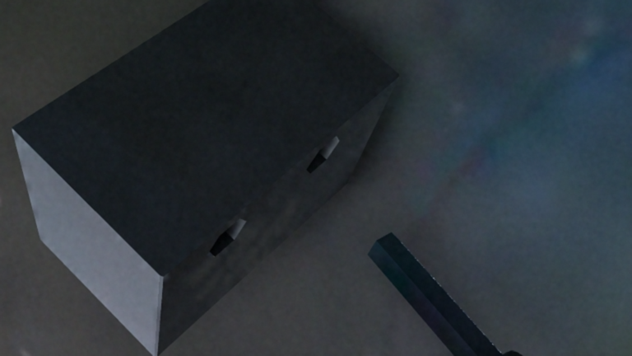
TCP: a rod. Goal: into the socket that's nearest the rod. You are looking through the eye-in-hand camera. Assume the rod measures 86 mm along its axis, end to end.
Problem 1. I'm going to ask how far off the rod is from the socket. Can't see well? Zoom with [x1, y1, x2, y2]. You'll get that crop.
[230, 40, 530, 340]
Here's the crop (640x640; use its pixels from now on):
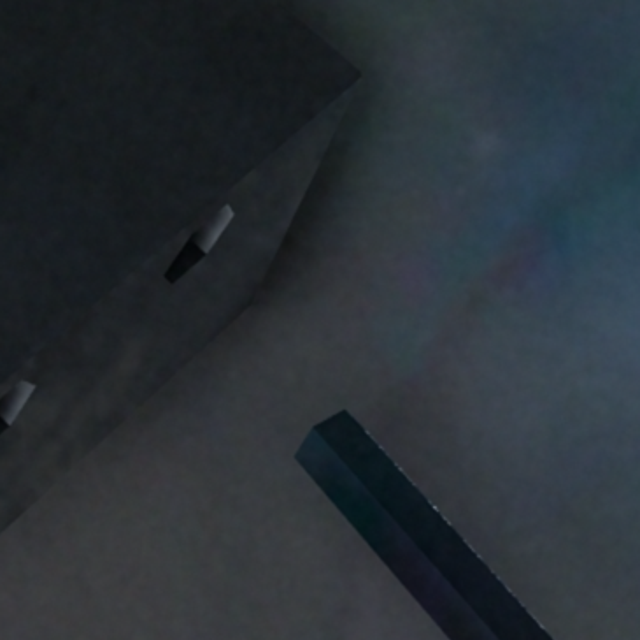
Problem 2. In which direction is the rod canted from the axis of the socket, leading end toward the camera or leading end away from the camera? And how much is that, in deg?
21° away
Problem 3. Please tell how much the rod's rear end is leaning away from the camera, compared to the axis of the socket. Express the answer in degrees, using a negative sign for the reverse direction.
-21
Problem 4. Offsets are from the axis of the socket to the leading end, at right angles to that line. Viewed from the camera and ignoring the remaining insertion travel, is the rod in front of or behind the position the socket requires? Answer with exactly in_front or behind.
behind
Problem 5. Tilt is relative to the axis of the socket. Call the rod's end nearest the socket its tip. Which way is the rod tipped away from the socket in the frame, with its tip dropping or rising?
rising
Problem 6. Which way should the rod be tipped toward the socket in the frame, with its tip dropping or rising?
dropping
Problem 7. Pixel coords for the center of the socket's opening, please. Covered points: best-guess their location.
(199, 244)
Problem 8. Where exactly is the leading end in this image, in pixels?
(325, 438)
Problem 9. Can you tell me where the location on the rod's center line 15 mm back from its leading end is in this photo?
(421, 547)
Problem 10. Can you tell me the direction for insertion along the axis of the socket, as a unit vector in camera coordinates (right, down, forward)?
[-0.73, -0.66, 0.20]
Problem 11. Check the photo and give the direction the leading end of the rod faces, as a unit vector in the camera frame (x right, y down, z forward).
[-0.56, -0.64, 0.53]
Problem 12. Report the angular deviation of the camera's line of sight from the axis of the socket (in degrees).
77
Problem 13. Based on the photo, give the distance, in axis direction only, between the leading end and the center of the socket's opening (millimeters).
22.1
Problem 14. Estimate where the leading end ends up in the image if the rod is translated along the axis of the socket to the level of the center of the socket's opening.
(164, 292)
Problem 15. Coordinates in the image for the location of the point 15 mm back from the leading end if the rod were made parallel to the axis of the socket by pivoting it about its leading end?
(440, 542)
